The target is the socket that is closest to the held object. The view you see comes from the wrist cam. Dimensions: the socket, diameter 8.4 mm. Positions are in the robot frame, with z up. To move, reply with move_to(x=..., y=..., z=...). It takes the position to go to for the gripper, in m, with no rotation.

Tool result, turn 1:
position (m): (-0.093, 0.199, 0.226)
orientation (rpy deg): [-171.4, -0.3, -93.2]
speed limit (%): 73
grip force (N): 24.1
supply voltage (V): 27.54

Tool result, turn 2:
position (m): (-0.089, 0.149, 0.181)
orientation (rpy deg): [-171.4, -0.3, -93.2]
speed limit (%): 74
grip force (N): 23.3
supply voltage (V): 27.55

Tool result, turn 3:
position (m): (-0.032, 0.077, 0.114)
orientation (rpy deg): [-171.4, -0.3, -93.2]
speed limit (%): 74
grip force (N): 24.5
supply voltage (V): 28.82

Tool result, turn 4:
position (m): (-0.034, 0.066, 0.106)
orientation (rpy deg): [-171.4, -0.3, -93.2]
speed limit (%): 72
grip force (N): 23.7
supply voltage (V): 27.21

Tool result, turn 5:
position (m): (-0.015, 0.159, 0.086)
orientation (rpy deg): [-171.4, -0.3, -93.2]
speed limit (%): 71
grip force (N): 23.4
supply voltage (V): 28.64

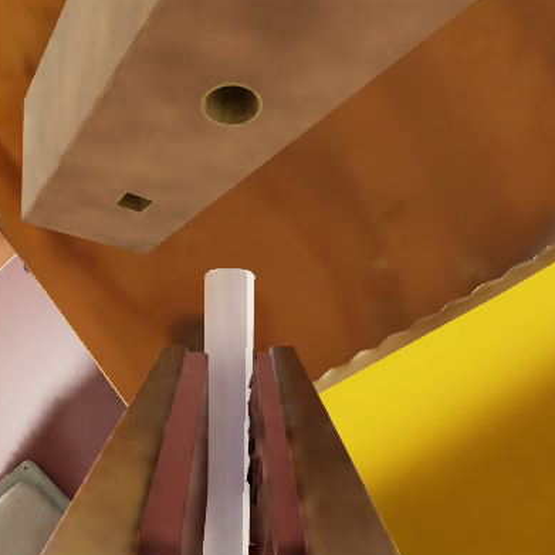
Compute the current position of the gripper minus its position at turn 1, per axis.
(0.078, -0.040, -0.140)
